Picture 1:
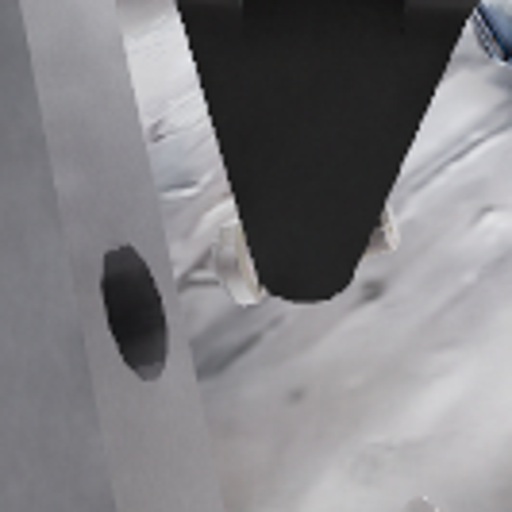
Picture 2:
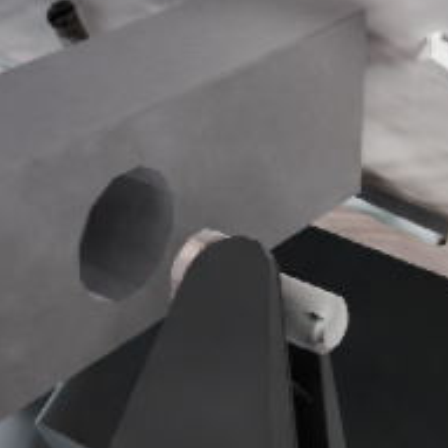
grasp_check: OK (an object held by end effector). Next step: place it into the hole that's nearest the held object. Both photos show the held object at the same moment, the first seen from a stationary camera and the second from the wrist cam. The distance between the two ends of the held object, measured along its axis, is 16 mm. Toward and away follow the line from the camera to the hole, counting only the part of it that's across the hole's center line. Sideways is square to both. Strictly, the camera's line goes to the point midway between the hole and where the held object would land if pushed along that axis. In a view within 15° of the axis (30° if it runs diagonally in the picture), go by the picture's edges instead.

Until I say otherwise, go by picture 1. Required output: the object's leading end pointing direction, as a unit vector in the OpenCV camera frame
[-0.93, 0.27, 0.26]
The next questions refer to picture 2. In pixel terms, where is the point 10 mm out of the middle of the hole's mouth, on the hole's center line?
(211, 268)
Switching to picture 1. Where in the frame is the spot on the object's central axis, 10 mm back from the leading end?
(326, 239)
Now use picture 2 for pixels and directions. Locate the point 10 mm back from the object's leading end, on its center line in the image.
(277, 303)
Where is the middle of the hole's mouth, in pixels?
(128, 234)
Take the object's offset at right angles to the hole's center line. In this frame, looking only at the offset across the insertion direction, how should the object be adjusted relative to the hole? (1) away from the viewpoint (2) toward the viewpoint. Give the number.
1
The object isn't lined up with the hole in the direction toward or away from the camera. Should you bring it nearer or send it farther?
Farther
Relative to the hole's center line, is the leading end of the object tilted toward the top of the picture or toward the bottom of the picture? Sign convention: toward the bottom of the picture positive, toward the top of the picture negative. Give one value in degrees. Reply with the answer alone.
0
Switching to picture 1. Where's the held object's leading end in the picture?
(220, 268)
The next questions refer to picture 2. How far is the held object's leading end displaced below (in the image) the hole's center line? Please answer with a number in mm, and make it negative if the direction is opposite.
0.6
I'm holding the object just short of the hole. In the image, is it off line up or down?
down
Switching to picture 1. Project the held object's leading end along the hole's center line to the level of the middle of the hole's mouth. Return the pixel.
(135, 292)
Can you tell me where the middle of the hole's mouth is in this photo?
(136, 310)
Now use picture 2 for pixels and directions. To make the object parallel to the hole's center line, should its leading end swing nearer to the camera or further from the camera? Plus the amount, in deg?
further, 1°
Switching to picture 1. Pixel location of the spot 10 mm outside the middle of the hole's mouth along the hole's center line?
(238, 281)
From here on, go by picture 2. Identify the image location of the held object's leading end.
(185, 265)
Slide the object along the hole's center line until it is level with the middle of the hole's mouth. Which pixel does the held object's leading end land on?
(115, 236)
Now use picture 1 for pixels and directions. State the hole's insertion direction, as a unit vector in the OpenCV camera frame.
[-0.93, 0.28, 0.24]
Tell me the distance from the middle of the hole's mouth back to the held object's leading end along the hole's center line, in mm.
8.5 mm
